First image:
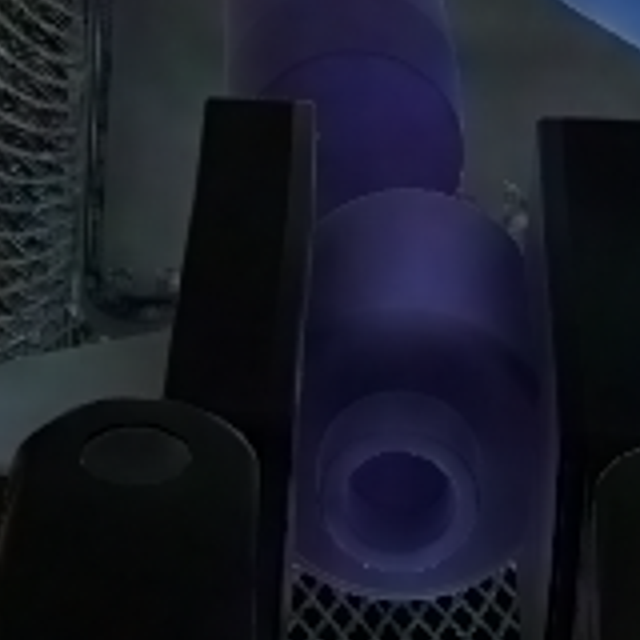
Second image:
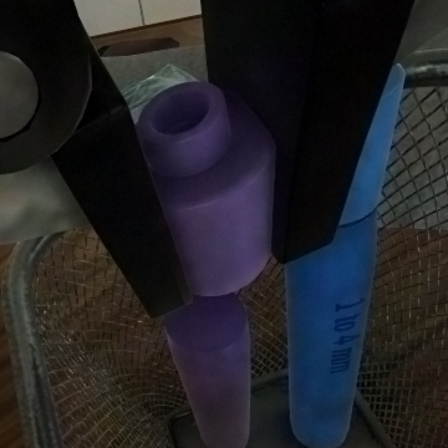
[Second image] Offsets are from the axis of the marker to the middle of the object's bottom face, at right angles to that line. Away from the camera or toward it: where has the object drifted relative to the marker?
Toward it
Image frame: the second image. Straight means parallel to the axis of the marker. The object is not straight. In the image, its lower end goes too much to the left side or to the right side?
right
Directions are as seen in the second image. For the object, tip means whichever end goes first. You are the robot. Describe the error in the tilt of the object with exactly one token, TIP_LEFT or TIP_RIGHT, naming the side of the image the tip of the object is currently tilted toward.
TIP_RIGHT
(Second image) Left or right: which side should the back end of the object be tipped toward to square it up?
Right
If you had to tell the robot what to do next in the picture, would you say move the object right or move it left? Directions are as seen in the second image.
I'd say move it left.
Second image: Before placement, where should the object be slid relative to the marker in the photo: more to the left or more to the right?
It should be slid more to the left.
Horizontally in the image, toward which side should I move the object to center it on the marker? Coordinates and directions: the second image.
The left.
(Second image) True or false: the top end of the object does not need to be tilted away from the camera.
False
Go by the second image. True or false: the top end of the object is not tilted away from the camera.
True
